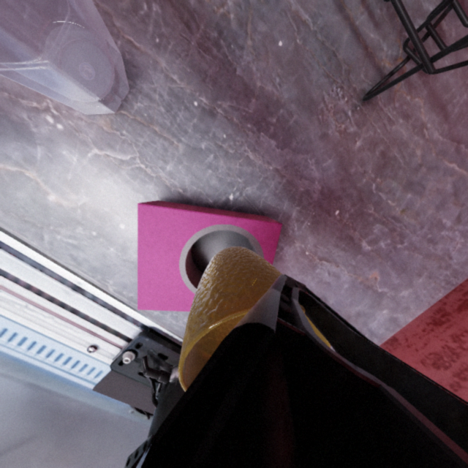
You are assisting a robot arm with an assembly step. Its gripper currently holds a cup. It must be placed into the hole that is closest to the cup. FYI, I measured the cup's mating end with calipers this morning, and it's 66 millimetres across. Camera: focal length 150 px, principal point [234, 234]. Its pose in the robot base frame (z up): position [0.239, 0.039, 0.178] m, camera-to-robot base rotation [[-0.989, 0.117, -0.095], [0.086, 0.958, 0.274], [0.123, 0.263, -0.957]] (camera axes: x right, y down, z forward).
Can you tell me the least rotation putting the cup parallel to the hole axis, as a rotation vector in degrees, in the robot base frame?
[5, 1, 0]
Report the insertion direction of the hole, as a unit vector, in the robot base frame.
[0.00, 0.00, -1.00]
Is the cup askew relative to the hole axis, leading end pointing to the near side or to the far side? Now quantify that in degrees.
5.3° to the near side
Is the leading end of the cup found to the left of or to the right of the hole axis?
right
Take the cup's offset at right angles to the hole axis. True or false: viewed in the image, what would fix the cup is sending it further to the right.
False
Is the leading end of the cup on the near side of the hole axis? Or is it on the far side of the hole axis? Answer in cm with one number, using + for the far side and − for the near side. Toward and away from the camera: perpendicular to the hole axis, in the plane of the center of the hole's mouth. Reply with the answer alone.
0.47
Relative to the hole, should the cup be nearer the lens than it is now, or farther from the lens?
Nearer
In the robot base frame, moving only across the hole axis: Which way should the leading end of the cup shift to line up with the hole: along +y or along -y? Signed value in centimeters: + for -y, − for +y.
0.40
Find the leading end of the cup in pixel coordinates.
[234, 269]
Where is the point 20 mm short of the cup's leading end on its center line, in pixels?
[237, 283]
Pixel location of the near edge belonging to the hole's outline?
[216, 230]
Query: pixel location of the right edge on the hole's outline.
[258, 258]
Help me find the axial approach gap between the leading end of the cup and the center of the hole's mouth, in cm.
0.30
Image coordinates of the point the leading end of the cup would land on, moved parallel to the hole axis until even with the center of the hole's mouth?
[234, 268]
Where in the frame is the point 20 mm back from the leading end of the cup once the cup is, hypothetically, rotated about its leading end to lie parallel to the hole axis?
[237, 281]
